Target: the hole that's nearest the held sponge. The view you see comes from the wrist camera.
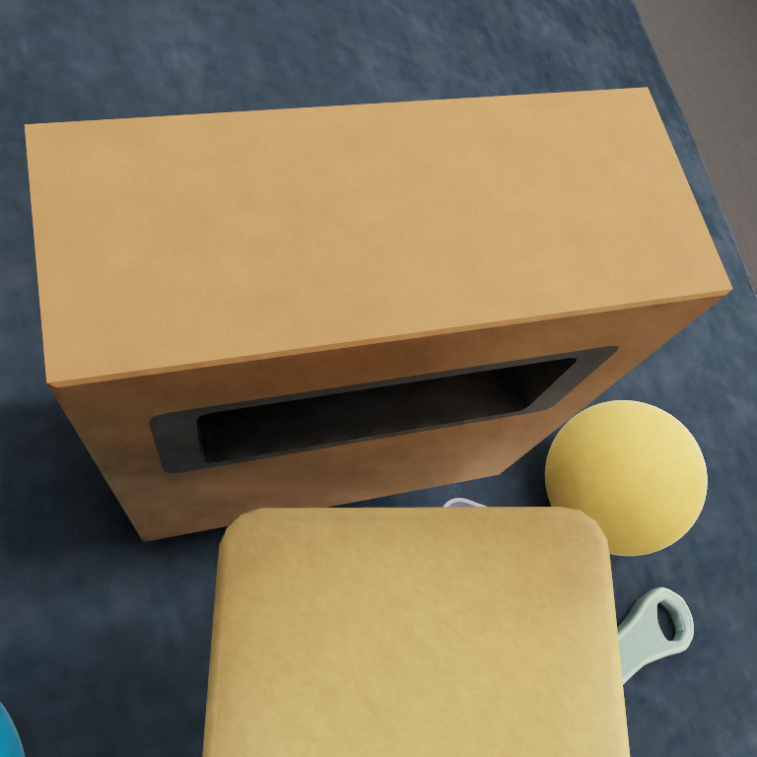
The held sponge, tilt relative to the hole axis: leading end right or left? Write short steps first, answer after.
Leading end at (411, 518)
30 mm back along its center line: (413, 682)
If it were straight, that would be at (449, 677)
The difference has a component of 36.4 px left
At about 5.43 px/mm, that's 36.4 / 5.43 = 6.7 mm
Its back end leans asin(6.7 / 30) = 13° that way, so its leading end points right
Answer: Right
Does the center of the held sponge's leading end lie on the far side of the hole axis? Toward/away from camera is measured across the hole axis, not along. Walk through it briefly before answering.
Leading end at (411, 518), hole at (385, 412)
Gap along the axis ≈ 21.7 mm
Pushed straight in, it lands at (386, 416)
Its miss has a component of 4.1 px away from the camera
Scale that way ≈ 1.38 px/mm
Offset = 4.1 / 1.38 = 3.0 mm
Answer: Yes
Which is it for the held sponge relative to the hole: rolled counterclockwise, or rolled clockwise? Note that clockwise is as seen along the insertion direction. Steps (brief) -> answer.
Across its leading end, its midline runs from (252, 519) to (573, 518)
Matched to the hole, that would run from (248, 512) to (563, 524)
So it's rolled about 13° counterclockwise
Answer: Counterclockwise
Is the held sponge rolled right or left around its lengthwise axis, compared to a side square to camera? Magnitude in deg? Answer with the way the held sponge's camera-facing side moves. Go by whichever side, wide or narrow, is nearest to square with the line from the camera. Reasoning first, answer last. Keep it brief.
Across its leading end, its midline runs from (252, 519) to (573, 518)
Square to the camera, that would run from (252, 519) to (573, 518)
So it's rolled about 0°
Answer: 0 degrees
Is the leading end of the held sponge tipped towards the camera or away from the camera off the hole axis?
Away
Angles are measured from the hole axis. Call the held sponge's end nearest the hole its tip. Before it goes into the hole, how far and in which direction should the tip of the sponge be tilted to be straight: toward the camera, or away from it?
2° toward the camera
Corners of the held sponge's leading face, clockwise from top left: (237, 505), (588, 504), (561, 530), (265, 531)
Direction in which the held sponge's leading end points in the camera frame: [0.01, -0.93, 0.36]
